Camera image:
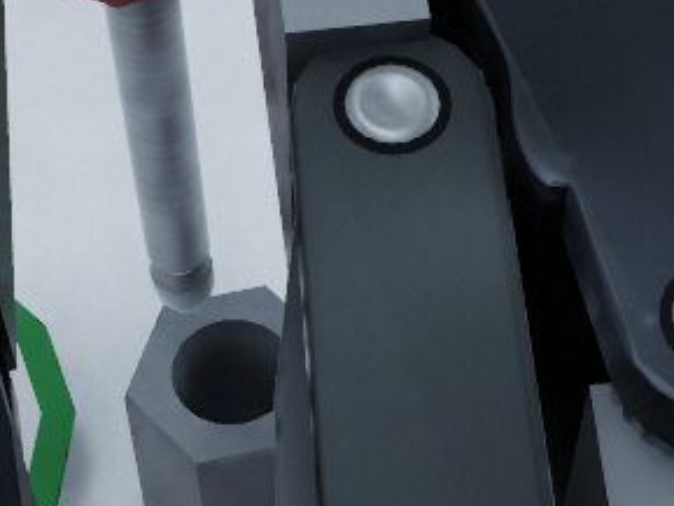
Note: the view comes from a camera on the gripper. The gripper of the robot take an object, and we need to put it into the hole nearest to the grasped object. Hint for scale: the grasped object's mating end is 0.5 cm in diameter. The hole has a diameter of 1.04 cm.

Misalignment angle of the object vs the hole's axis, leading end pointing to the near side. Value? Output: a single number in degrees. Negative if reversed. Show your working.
Leading end at (186, 302)
30 mm back along its center line: (155, 94)
If it were straight, that would be at (153, 54)
The difference has a component of 37.9 px to the near side
At about 10.7 px/mm, that's 37.9 / 10.7 = 3.5 mm
Its rear end leans asin(3.5 / 30) = 7° that way, so its leading end points to the far side
=> -7

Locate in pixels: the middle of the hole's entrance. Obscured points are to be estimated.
(232, 371)

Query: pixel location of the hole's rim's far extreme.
(225, 320)

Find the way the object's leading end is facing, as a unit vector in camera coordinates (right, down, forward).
[0.06, 0.61, 0.79]

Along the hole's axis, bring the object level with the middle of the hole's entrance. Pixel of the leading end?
(196, 377)
